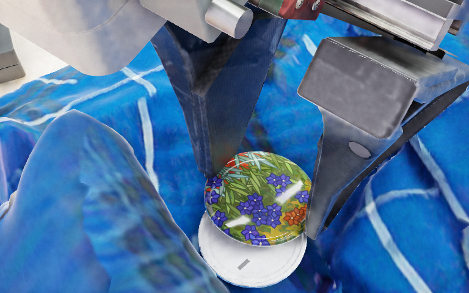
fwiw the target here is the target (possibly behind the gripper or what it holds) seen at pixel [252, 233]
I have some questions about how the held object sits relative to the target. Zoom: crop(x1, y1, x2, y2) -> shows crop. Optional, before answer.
crop(130, 23, 400, 293)
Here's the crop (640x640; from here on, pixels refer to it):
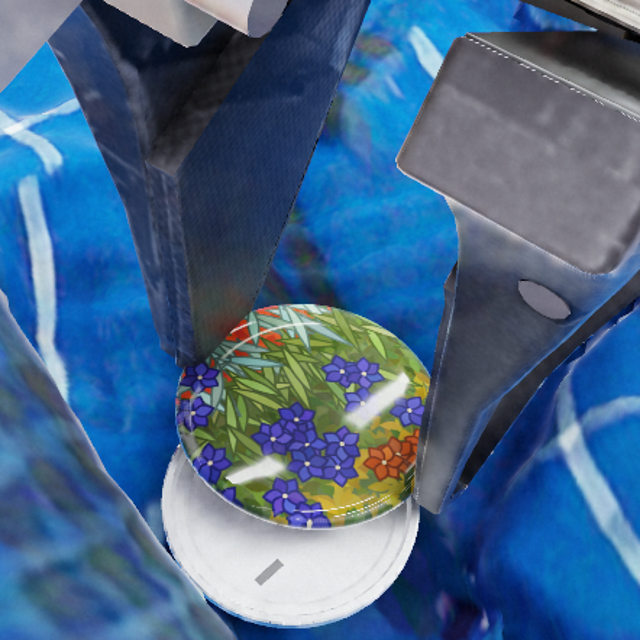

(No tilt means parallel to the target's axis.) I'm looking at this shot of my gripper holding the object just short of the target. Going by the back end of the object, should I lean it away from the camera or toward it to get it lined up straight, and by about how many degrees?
Toward the camera, 9°

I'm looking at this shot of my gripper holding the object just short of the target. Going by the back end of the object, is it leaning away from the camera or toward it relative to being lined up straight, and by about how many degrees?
Away from the camera, 9°

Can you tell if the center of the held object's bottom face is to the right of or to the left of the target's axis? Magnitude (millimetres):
2 mm right

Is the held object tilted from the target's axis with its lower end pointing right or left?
left

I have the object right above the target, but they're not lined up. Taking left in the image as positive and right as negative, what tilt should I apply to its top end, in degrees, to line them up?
4°

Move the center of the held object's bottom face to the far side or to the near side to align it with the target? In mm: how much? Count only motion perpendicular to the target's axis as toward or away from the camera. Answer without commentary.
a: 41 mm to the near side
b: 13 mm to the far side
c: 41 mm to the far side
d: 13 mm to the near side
d

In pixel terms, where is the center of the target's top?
[290, 498]

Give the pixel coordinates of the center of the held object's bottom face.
[308, 415]

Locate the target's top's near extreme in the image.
[282, 625]

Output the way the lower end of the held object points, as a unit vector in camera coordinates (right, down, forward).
[-0.07, 0.63, 0.77]

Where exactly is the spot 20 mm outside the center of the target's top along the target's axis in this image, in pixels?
[293, 445]

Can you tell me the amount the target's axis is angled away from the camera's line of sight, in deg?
23

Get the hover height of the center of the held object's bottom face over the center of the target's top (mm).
5

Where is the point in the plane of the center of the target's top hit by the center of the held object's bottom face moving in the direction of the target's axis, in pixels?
[307, 427]

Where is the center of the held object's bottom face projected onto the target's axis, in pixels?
[291, 487]
